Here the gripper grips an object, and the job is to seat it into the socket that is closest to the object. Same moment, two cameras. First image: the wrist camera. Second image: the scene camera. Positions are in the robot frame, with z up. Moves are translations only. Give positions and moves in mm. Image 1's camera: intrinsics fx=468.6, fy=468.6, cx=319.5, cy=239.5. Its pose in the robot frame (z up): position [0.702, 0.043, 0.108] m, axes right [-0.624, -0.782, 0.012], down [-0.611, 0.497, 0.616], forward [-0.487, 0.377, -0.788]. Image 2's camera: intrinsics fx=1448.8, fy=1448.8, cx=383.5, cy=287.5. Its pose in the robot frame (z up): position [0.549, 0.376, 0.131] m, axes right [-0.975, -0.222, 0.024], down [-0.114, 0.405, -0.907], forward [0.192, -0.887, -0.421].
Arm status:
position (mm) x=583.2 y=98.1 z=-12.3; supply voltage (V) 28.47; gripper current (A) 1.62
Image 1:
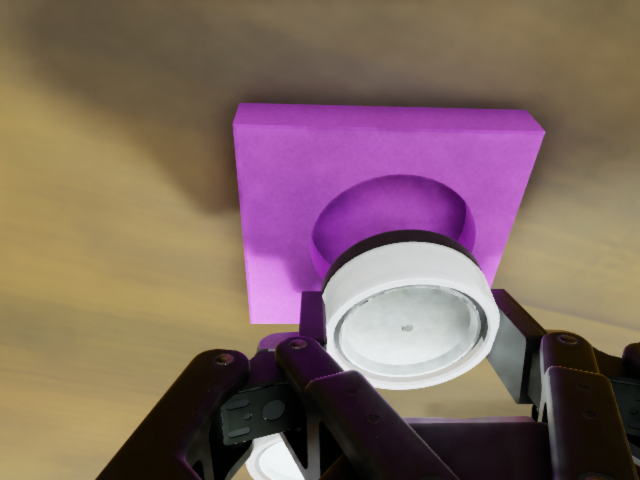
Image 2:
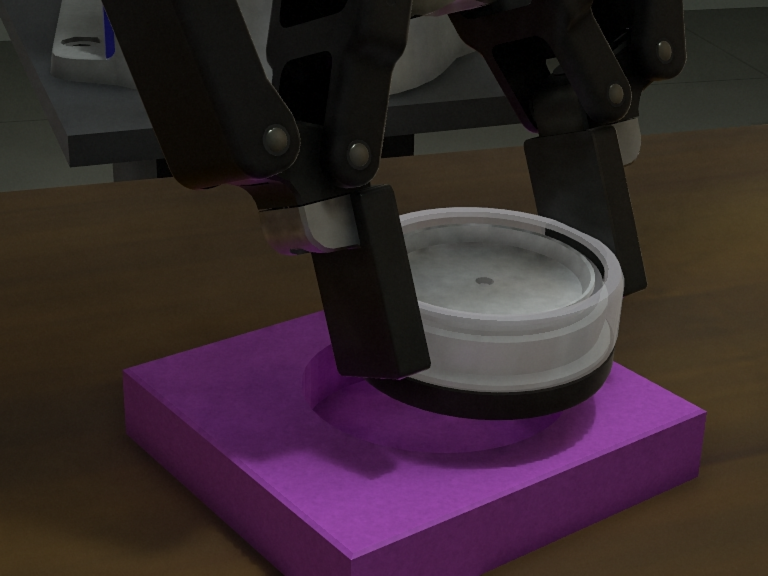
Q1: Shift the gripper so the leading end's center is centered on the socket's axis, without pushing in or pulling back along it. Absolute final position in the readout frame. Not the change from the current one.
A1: x=593.6 y=92.8 z=-12.3
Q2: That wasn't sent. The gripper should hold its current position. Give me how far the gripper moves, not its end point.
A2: x=0.0 y=0.0 z=0.0
